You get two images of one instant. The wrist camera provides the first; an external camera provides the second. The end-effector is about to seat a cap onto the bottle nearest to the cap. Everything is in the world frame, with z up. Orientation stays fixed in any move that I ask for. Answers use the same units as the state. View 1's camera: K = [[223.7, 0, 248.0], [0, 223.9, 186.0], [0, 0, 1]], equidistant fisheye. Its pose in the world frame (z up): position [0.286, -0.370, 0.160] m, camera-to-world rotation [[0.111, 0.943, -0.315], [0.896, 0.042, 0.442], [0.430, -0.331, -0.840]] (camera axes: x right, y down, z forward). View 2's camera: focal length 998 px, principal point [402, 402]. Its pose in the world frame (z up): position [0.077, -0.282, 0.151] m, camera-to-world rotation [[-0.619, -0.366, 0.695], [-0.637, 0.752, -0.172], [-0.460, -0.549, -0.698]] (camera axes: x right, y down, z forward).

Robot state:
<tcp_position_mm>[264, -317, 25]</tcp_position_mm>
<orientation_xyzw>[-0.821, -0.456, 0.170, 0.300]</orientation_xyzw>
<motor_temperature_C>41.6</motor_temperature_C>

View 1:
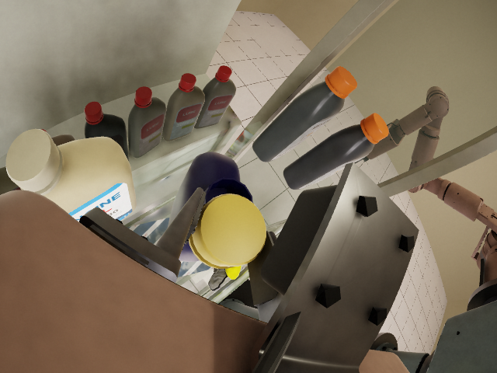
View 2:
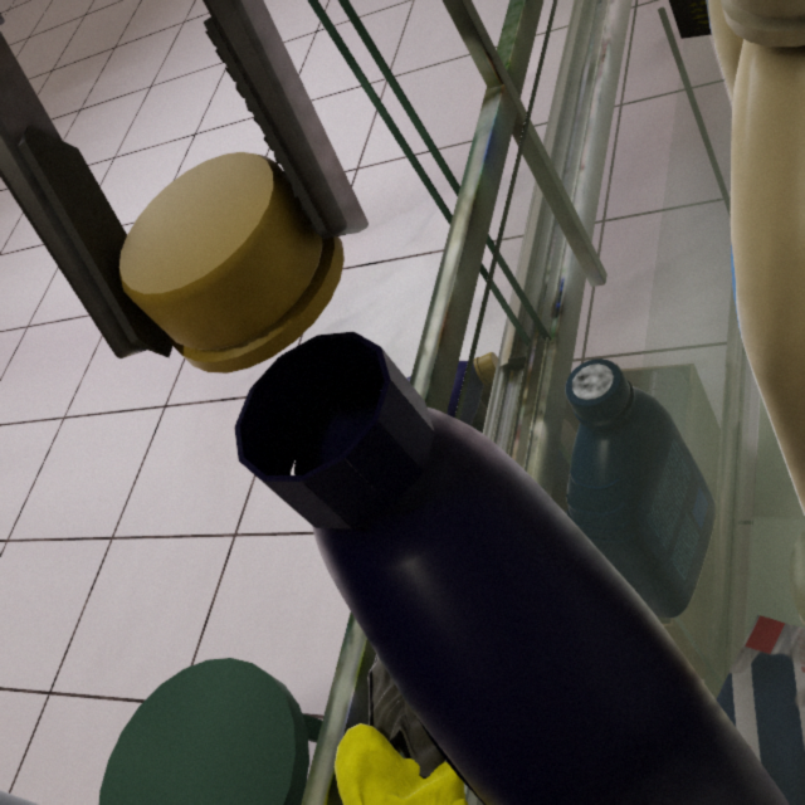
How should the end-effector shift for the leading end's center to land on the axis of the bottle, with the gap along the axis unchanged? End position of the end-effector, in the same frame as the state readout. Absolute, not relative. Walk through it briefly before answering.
Now at [264, -317, 25]
Move by [-26, 13, 0]
x: 264 - 26 = 238
y: -317 + 13 = -304
z: 25 + 0 = 25
Answer: [238, -304, 25]
